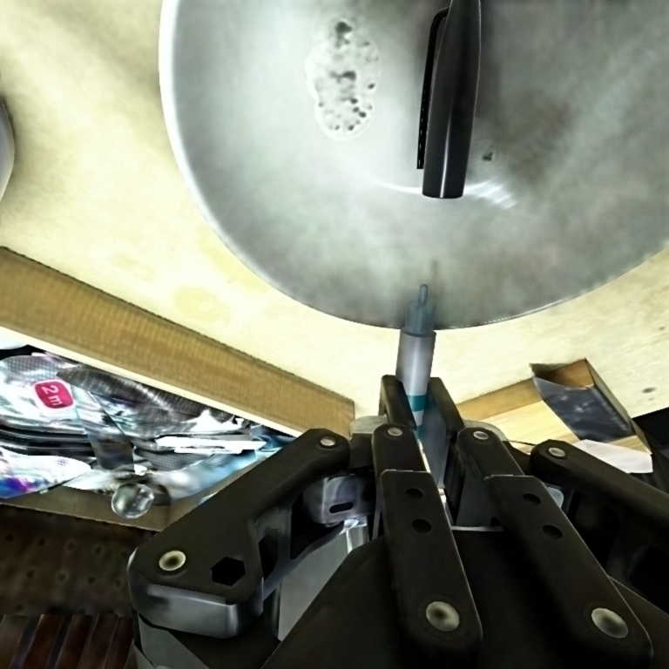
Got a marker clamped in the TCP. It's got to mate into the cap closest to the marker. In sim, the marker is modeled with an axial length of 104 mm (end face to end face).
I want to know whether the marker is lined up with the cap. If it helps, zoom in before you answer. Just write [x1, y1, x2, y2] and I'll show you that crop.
[330, 180, 590, 440]
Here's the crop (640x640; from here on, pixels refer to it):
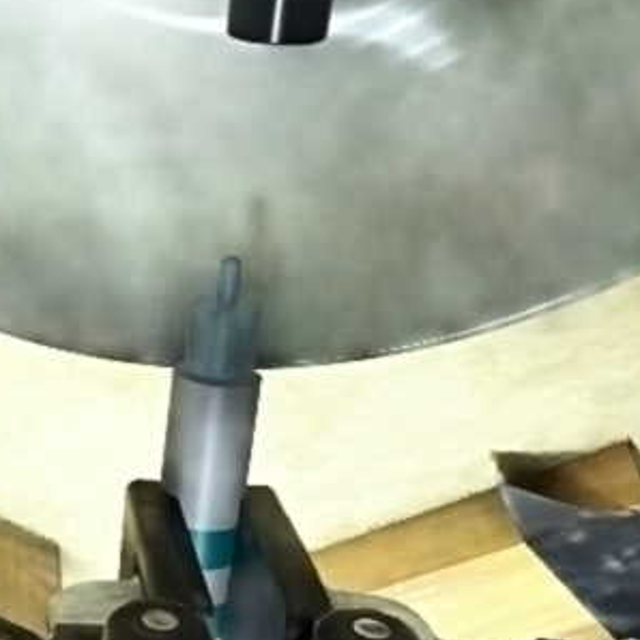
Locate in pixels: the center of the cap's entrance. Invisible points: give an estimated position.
[275, 36]
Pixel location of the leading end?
[232, 255]
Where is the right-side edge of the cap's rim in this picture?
[320, 38]
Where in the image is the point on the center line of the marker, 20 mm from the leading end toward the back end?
[214, 395]
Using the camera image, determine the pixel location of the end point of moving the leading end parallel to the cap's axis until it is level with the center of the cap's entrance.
[256, 38]
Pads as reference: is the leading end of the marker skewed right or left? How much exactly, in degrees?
0.2 degrees left
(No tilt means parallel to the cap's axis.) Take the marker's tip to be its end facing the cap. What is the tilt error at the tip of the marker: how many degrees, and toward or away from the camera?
8.6° away from the camera
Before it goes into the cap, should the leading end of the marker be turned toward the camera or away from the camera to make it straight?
toward
